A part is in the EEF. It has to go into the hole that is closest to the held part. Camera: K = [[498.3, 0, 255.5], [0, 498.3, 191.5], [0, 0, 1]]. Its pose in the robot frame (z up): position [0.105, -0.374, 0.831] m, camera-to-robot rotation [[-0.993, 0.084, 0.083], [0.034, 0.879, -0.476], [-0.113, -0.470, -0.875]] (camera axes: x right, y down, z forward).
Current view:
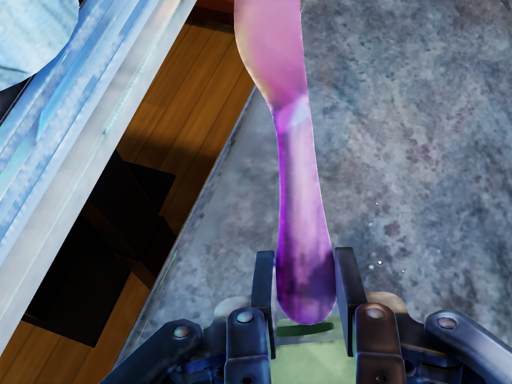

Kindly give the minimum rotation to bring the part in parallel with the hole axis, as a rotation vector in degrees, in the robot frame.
[13, 0, 0]
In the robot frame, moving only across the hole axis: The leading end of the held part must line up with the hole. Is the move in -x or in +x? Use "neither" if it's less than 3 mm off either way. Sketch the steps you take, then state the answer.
Move right ≈ -4.6 mm, along [-1.00, 0.00, -0.01]
Move away from the camera ≈ 5.1 mm, along [0.01, -0.52, -0.85]
x: -4.6 × -1.0 + 5.1 × 0.01 = 4.7 mm
So: +x
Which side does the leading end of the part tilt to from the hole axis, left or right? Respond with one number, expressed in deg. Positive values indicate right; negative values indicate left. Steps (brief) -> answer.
Leading end at (310,321)
50 mm back along its center line: (299,201)
If it were straight, that would be at (299,195)
The difference has a component of 0.9 px left
At about 2.64 px/mm, that's 0.9 / 2.64 = 0.3 mm
Its back end leans asin(0.3 / 50) = 0° that way
So: 0
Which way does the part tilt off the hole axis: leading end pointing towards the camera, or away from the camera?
Away
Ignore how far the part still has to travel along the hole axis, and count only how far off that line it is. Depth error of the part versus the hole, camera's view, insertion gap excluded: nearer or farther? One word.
nearer
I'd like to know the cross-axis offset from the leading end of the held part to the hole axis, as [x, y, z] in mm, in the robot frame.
[4.6, -2.7, -4.4]
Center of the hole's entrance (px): (299,330)
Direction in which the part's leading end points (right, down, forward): [0.11, 0.95, 0.28]
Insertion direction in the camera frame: [0.09, 0.99, 0.05]
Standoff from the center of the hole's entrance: 4.9 mm
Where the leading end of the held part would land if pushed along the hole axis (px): (311,333)
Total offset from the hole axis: 6.9 mm
